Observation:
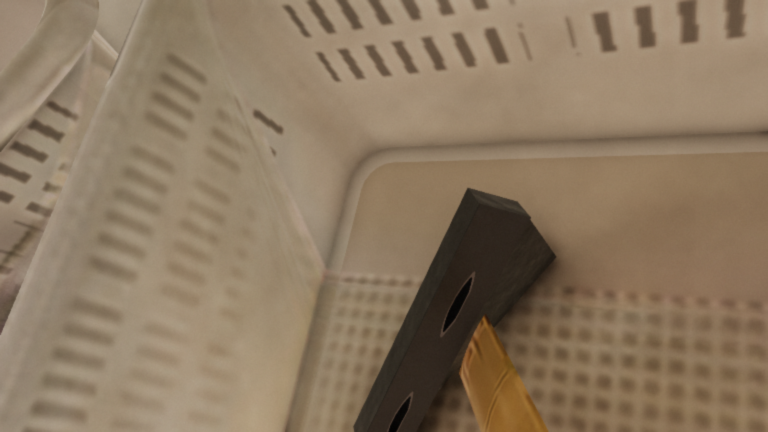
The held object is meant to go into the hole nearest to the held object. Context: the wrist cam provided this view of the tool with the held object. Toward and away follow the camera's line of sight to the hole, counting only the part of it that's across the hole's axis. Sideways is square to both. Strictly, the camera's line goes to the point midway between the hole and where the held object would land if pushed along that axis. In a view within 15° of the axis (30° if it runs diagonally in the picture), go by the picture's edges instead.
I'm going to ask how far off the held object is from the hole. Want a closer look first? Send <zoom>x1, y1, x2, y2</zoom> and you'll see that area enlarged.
<zoom>310, 172, 570, 432</zoom>
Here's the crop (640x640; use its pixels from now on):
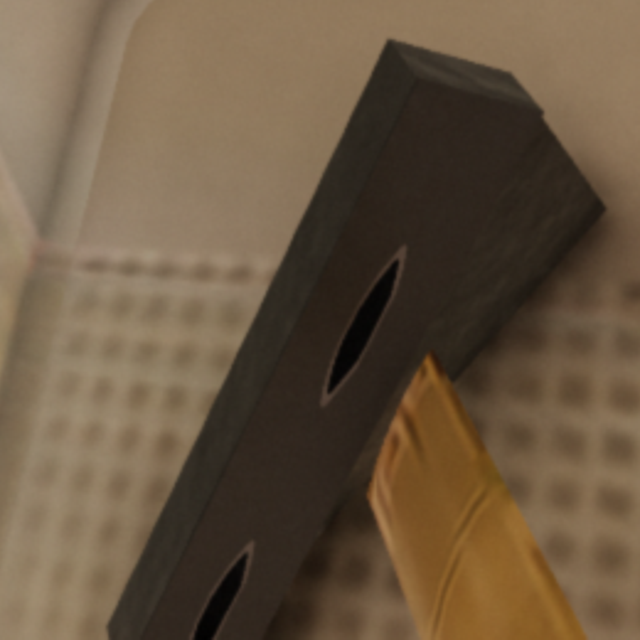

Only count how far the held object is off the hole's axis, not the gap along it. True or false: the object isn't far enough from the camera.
False

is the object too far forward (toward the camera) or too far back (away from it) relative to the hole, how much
too far back, 6.1 mm

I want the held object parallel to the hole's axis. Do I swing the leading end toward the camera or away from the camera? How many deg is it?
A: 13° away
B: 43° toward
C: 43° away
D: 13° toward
D

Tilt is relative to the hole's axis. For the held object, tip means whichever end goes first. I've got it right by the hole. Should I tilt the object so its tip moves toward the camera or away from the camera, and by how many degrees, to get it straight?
Tip toward the camera, 13°

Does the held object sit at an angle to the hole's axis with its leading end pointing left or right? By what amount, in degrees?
1° right

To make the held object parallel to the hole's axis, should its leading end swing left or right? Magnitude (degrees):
1° left
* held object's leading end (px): [399, 423]
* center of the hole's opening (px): [361, 327]
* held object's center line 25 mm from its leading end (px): [431, 496]
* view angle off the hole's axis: 42°
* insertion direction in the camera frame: [-0.21, -0.48, 0.85]
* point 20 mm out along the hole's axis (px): [395, 392]
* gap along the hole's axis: 21.5 mm
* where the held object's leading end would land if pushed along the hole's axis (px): [363, 352]
